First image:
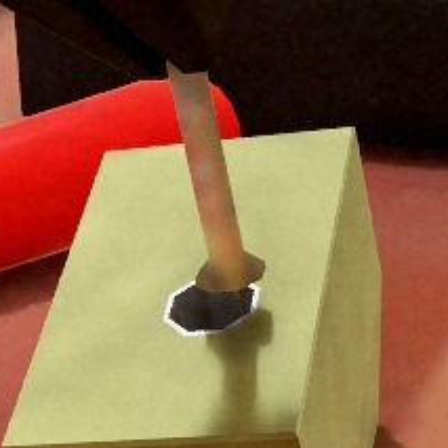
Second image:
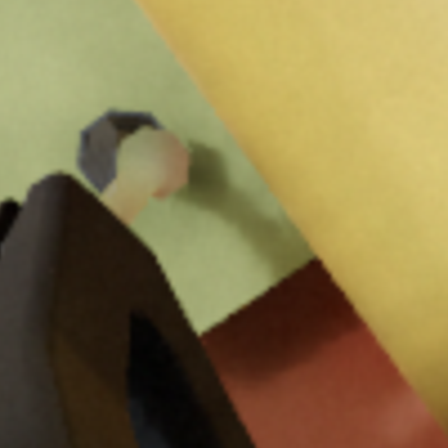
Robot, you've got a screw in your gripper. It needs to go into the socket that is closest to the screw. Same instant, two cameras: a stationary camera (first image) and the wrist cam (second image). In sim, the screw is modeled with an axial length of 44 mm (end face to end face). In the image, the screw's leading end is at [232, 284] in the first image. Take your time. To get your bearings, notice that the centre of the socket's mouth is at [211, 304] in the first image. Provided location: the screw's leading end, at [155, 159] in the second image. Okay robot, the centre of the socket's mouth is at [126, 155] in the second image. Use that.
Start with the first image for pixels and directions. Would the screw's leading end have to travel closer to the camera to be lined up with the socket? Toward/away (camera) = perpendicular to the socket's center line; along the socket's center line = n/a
No
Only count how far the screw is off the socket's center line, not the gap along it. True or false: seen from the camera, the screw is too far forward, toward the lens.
True
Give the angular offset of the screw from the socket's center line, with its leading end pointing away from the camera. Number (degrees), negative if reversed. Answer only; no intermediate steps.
-12.9
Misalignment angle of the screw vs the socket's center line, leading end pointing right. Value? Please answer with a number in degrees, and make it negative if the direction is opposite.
-2.1
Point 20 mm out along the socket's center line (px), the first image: [171, 153]
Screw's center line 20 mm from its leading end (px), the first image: [195, 109]
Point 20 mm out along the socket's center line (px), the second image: [110, 245]
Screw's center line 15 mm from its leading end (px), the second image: [119, 204]
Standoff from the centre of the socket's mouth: 3.4 mm
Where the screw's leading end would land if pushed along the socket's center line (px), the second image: [157, 145]
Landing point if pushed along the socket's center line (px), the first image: [238, 308]
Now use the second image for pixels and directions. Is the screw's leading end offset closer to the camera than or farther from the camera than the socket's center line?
Closer
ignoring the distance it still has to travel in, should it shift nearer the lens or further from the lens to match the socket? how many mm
further from the lens, 1.7 mm
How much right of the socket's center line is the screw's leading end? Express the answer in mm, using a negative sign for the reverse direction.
3.1
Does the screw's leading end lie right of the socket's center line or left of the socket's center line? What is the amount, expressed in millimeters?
Right, 3.1 mm
